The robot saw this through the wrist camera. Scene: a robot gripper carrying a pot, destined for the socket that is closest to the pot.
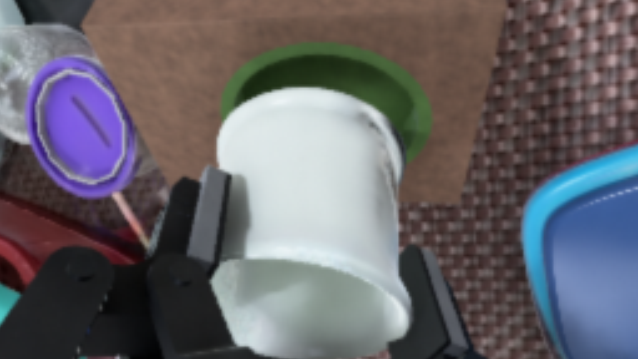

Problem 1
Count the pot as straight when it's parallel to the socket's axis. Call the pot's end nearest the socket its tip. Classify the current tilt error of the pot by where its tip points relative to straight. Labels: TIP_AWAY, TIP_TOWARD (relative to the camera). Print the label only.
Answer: TIP_AWAY

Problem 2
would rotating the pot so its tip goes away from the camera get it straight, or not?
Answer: no
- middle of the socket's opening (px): [323, 125]
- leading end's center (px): [310, 155]
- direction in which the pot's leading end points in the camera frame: [0.14, -0.78, 0.61]
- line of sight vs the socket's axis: 48°
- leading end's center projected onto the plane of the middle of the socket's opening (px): [314, 123]
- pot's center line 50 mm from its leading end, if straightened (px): [292, 287]
